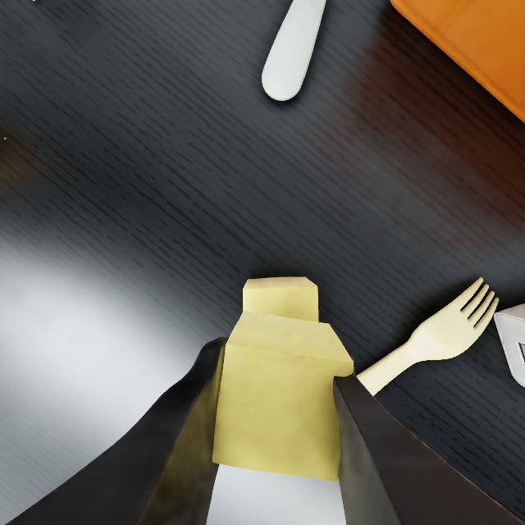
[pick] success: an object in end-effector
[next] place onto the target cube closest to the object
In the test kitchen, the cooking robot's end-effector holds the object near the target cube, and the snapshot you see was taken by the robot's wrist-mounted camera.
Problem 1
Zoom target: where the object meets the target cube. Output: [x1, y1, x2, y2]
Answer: [180, 290, 370, 480]
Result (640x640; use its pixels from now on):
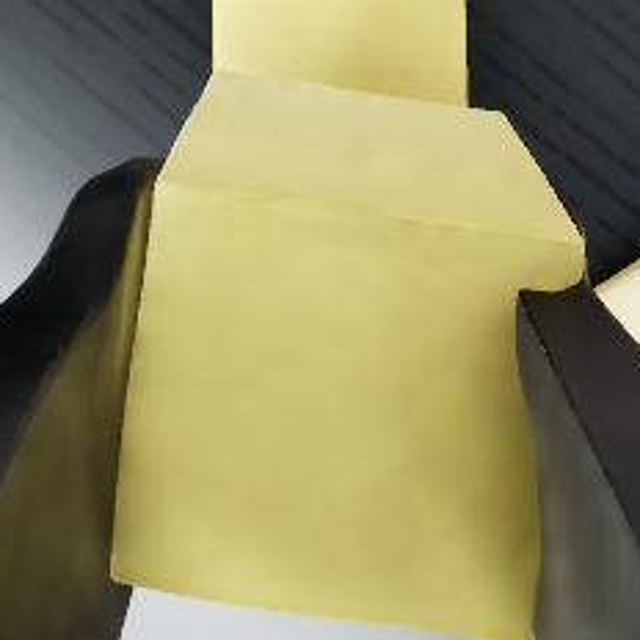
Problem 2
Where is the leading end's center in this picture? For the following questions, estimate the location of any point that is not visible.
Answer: (341, 229)
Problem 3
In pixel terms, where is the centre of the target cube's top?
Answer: (340, 113)
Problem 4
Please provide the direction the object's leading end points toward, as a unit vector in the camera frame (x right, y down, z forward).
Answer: [0.06, -0.07, 1.00]
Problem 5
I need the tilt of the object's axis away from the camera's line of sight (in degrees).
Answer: 24
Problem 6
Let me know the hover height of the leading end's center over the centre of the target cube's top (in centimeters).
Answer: 1.7
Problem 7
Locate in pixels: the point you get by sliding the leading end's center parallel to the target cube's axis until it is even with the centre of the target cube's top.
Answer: (337, 175)
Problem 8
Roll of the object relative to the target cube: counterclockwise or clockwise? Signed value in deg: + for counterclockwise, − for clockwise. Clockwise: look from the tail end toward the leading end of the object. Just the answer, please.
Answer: -10
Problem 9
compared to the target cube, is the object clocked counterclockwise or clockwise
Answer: clockwise
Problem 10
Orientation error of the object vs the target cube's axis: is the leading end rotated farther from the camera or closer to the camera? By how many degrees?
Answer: 0°
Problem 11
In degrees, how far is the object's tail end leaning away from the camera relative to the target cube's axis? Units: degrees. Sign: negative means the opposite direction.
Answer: 0
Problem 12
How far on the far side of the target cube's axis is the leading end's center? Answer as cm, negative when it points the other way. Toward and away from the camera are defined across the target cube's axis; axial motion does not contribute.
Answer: 0.8
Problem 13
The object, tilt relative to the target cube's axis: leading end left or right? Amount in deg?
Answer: 1° right
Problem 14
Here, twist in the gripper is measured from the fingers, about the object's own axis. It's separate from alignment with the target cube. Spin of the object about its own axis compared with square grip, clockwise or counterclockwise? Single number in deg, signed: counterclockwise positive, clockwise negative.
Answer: -9
